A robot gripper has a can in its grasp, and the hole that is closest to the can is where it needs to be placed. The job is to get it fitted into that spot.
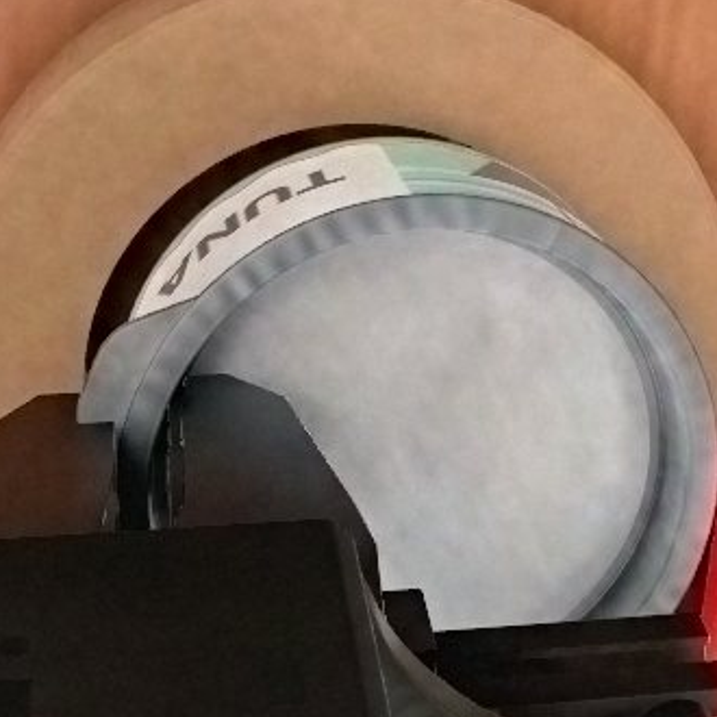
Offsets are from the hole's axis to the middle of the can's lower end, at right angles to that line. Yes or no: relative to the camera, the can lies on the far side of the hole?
No
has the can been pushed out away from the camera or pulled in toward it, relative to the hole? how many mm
pulled in toward the camera, 1.8 mm
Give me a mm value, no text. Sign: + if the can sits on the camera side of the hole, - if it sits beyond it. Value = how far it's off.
1.8
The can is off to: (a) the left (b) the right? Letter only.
b
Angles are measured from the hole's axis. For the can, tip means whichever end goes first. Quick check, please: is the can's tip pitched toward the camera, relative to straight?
No
